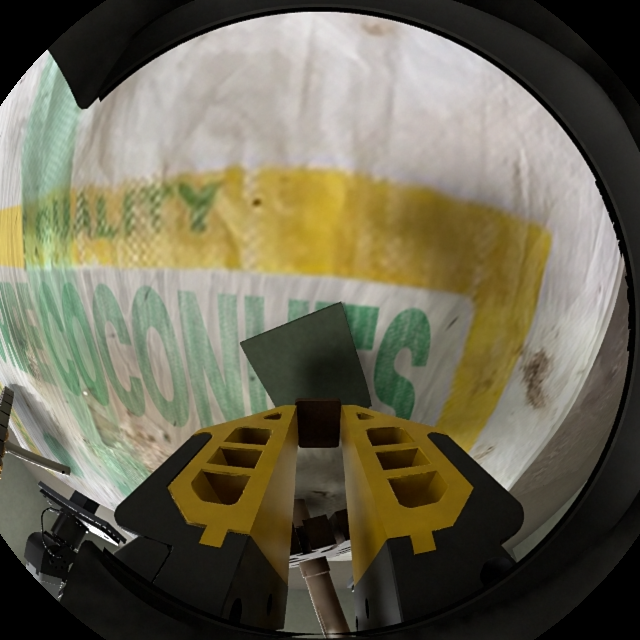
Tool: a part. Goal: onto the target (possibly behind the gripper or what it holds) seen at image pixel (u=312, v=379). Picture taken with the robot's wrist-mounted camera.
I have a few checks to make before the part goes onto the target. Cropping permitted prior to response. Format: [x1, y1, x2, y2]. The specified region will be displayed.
[230, 250, 500, 520]
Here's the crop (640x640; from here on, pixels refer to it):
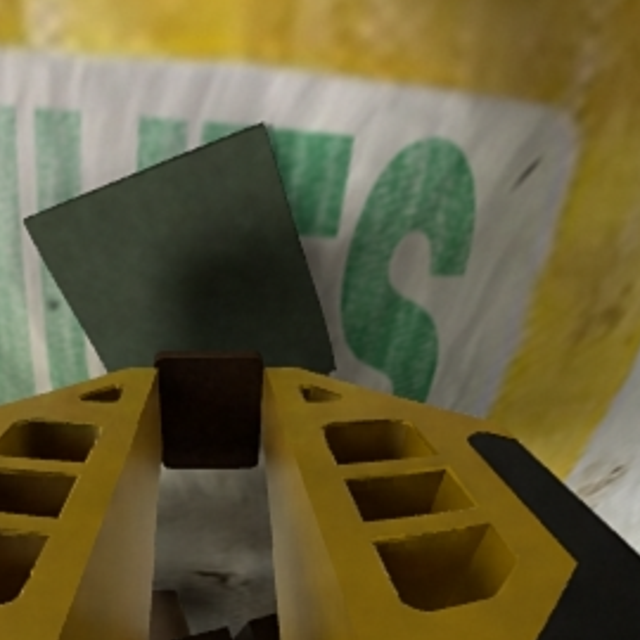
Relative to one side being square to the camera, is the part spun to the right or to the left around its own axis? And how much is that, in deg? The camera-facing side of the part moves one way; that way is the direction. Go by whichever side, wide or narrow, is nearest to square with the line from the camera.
Left, 1°
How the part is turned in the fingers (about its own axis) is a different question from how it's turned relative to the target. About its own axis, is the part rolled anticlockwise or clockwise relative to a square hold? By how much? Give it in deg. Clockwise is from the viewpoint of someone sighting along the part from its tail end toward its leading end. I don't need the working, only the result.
0°
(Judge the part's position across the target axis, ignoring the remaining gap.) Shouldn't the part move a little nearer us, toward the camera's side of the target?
Yes
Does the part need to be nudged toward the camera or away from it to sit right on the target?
Toward it
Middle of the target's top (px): (194, 306)
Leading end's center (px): (209, 410)
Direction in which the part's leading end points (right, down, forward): [0.00, -0.33, 0.94]
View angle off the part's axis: 42°
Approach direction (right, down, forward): [0.00, -0.38, 0.93]
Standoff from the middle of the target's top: 2.60 cm
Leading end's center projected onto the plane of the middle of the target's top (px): (210, 315)
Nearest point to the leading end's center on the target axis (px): (190, 400)
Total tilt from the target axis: 3°
